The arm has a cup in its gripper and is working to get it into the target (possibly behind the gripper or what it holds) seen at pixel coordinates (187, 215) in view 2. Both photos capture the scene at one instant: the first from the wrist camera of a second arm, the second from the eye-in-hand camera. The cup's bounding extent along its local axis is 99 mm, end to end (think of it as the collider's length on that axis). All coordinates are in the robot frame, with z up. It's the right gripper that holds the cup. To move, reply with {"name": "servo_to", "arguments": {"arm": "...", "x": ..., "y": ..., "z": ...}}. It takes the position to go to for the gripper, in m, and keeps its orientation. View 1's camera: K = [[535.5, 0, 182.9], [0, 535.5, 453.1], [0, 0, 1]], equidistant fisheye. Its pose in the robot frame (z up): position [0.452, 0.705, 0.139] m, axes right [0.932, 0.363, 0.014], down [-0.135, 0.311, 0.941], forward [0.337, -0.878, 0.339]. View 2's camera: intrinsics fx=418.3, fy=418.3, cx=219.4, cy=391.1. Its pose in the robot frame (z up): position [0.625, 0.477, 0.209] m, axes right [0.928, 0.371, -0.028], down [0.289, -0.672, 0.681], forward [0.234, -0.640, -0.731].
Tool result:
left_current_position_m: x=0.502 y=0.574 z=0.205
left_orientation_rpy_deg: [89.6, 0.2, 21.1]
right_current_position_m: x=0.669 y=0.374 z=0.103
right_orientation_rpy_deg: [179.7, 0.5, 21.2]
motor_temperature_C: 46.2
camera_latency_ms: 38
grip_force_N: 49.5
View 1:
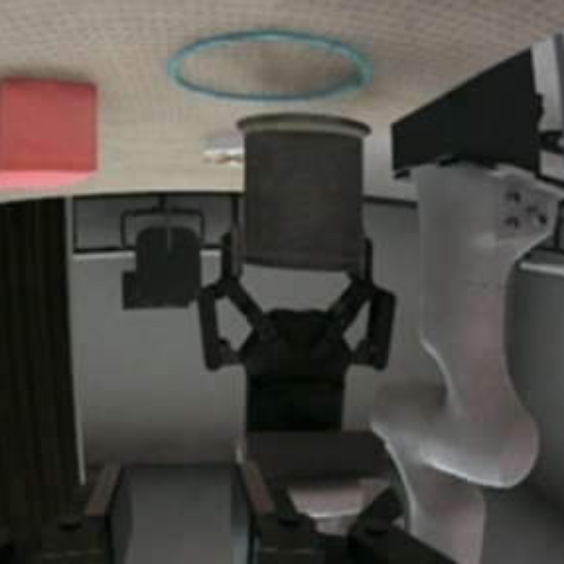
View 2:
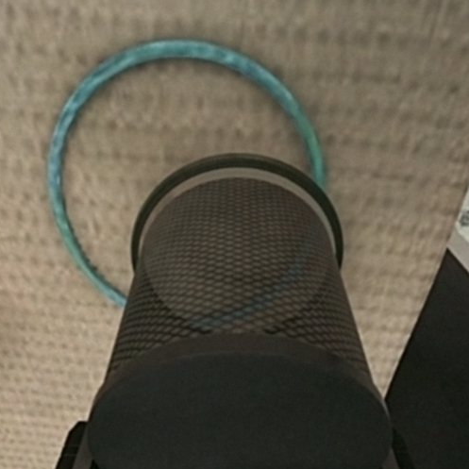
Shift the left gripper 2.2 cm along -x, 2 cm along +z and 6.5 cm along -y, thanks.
{"name": "servo_to", "arguments": {"arm": "left", "x": 0.480, "y": 0.509, "z": 0.225}}
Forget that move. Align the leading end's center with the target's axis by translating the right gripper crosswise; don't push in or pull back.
{"name": "servo_to", "arguments": {"arm": "right", "x": 0.644, "y": 0.373, "z": 0.103}}
